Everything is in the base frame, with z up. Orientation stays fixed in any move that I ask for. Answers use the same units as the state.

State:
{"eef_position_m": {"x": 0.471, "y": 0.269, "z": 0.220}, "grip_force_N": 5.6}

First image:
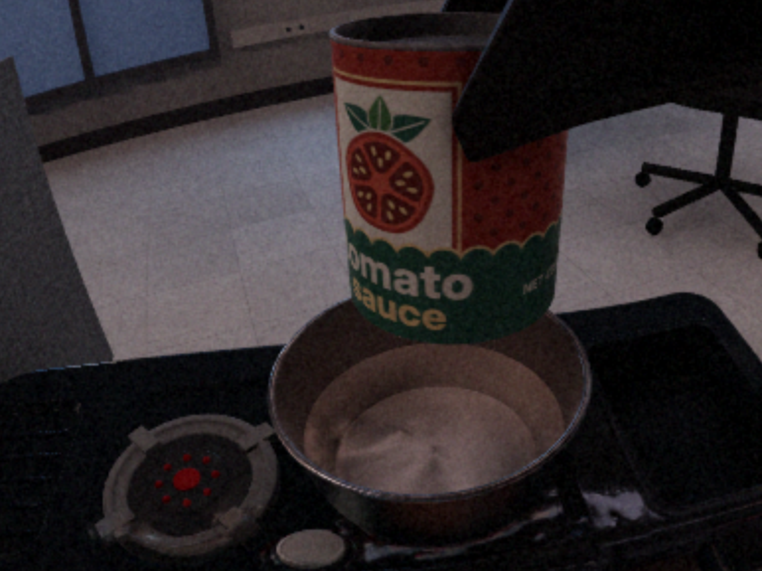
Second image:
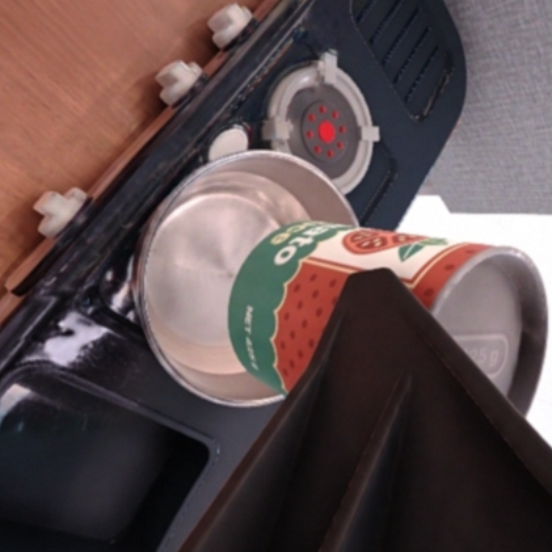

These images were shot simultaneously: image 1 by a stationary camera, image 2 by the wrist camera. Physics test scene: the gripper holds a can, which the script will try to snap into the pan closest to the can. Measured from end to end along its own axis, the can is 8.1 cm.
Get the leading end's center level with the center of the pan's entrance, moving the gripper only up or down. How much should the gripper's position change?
{"x": 0.000, "y": 0.000, "z": -0.040}
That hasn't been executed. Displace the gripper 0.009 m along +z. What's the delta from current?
{"x": 0.000, "y": 0.000, "z": 0.009}
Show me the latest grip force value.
5.6 N
